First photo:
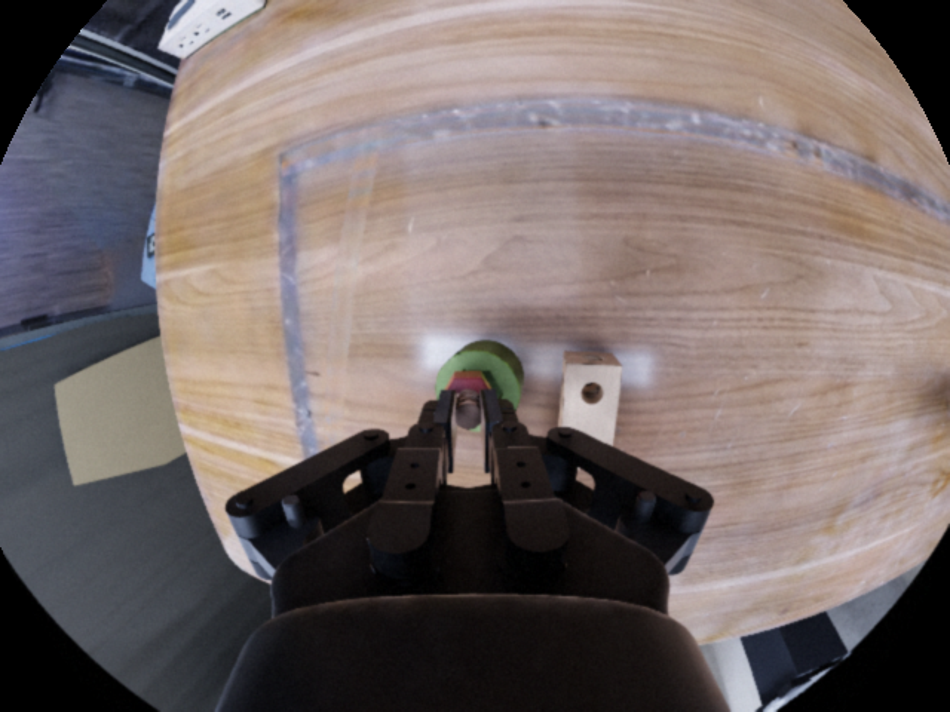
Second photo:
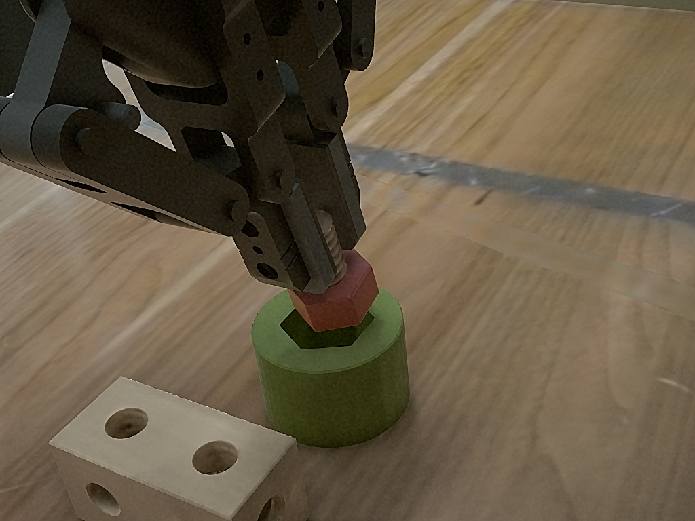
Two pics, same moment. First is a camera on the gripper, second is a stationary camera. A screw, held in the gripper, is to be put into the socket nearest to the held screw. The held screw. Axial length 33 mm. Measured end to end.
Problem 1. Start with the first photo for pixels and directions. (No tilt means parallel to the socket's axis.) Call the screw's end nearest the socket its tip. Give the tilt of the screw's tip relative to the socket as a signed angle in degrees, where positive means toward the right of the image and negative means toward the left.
-13°

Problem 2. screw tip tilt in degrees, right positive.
-13

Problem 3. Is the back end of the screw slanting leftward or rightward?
It slants rightward.

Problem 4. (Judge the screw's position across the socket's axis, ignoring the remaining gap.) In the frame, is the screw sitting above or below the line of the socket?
Above

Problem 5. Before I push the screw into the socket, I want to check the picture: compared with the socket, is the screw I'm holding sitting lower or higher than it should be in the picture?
higher

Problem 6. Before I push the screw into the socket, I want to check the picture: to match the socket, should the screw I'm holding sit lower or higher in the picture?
lower

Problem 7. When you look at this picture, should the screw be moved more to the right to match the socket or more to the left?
right

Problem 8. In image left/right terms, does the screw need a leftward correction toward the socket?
No

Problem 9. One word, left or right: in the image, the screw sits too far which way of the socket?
left
